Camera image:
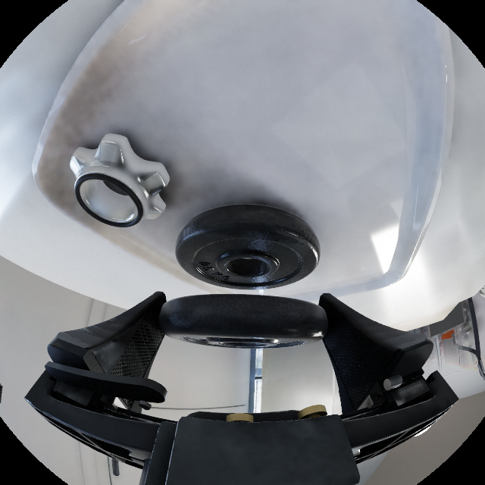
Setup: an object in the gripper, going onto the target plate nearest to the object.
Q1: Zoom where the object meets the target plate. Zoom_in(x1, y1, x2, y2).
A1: zoom_in(100, 150, 380, 430)
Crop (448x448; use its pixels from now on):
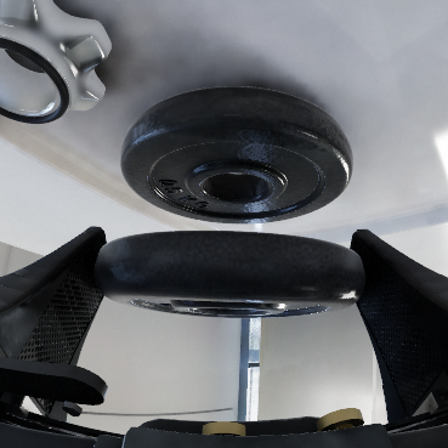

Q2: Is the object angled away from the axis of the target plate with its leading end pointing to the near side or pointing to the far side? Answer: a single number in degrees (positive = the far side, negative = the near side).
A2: 1

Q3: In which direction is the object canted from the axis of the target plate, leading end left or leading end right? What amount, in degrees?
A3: 0°
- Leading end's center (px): (230, 268)
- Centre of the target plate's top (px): (234, 191)
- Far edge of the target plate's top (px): (232, 225)
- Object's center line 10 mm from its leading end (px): (229, 295)
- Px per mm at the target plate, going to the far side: 1.0
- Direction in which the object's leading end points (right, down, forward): [0.04, -0.84, 0.54]

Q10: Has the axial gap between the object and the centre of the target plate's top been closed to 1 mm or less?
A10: No
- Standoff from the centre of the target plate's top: 31.0 mm
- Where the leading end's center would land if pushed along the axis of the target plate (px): (233, 190)
